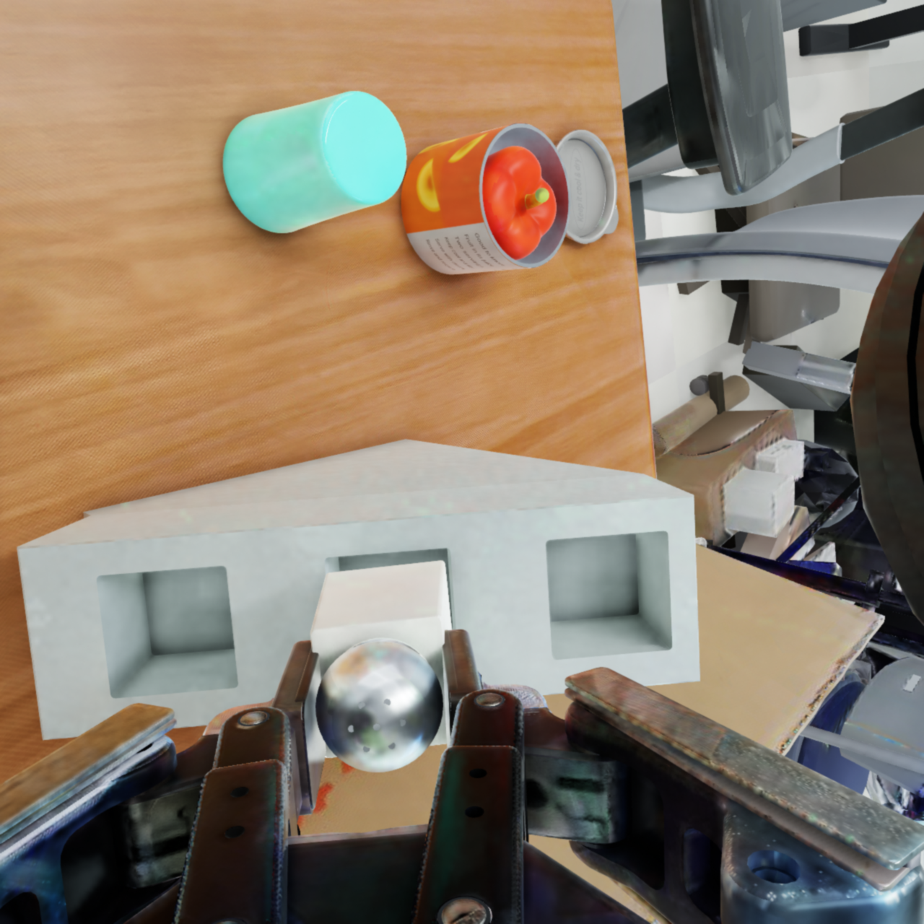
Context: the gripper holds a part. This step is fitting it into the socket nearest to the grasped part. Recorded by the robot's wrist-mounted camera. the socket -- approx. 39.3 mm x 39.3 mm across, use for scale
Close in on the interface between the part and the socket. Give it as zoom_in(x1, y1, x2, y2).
zoom_in(200, 440, 580, 820)
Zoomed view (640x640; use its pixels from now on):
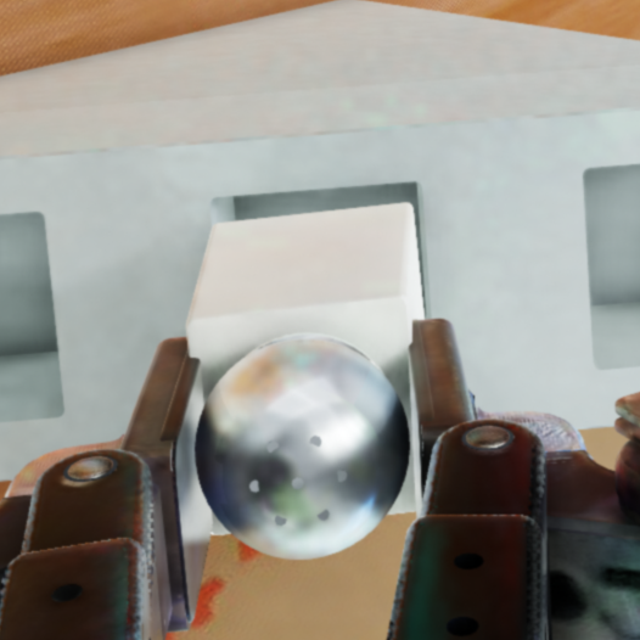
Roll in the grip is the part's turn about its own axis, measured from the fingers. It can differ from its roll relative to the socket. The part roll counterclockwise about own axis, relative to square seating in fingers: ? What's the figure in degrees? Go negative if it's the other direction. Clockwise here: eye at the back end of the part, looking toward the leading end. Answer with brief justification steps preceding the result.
Across its leading end, its midline runs from (222, 322) to (422, 299)
Square in the fingers, that would run from (221, 318) to (422, 303)
So it's rolled about 2° counterclockwise
Answer: 2
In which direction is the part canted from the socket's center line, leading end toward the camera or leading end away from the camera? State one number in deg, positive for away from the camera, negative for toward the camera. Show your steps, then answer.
Leading end at (322, 311)
50 mm back along its center line: (309, 400)
If it were straight, that would be at (311, 428)
The difference has a component of 27.0 px toward the camera
At about 7.15 px/mm, that's 27.0 / 7.15 = 3.8 mm
Its back end leans asin(3.8 / 50) = 4° that way, so its leading end points away from the camera
Answer: 4
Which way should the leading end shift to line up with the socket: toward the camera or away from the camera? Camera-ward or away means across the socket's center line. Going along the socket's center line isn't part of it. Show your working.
Leading end at (322, 311), socket at (324, 292)
Gap along the axis ≈ 17.9 mm
Pushed straight in, it lands at (325, 280)
Its miss has a component of 11.8 px toward the camera
Scale that way ≈ 5.22 px/mm
Offset = 11.8 / 5.22 = 2.3 mm
Answer: away
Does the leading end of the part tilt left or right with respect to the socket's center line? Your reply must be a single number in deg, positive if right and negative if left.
1
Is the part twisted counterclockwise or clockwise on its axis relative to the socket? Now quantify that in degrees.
counterclockwise, 2 deg
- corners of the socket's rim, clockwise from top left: (209, 197), (421, 181), (436, 384), (227, 402)
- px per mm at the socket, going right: 5.4
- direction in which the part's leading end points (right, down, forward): [-0.06, -0.03, 1.00]
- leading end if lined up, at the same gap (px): (321, 323)
